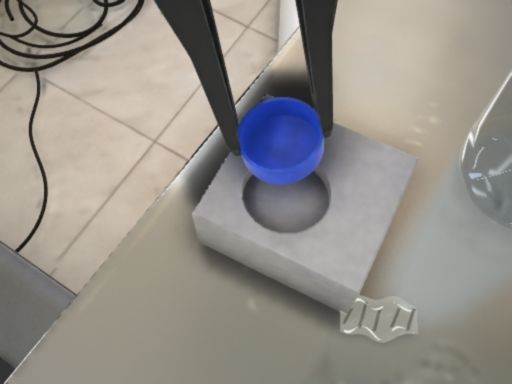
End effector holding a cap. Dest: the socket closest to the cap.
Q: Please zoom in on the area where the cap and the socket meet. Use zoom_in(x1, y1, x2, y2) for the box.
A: zoom_in(160, 80, 420, 340)
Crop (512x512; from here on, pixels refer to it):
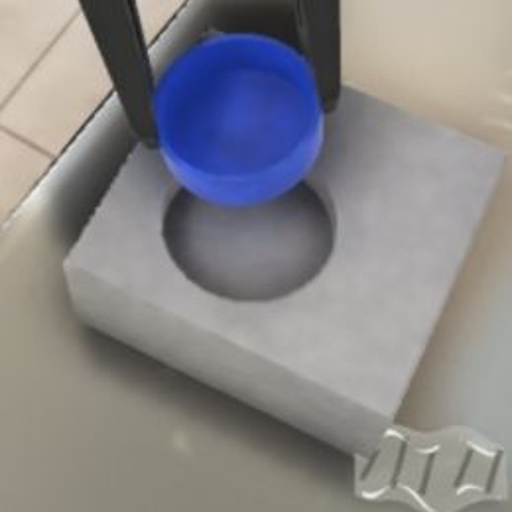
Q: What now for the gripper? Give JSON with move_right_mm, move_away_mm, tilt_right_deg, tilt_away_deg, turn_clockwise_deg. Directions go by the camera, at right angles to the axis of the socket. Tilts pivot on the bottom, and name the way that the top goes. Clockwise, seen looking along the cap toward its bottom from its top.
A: {"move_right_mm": 2.7, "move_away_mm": -12.9, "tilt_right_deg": 9, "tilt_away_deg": 2, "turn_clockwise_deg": 0}
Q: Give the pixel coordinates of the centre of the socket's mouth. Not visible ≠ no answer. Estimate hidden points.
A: (249, 219)
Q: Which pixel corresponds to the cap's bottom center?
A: (242, 136)
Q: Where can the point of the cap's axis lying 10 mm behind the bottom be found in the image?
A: (236, 108)
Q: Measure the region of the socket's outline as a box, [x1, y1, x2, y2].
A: [161, 143, 337, 301]
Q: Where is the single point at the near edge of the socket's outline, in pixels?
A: (241, 301)
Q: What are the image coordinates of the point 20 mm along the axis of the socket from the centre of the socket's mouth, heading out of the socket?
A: (254, 167)
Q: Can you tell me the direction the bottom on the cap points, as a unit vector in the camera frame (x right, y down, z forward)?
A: [0.15, 0.41, 0.90]
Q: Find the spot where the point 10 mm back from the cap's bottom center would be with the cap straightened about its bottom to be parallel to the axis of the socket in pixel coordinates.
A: (244, 107)
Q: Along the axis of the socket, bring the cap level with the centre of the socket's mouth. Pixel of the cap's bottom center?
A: (240, 156)
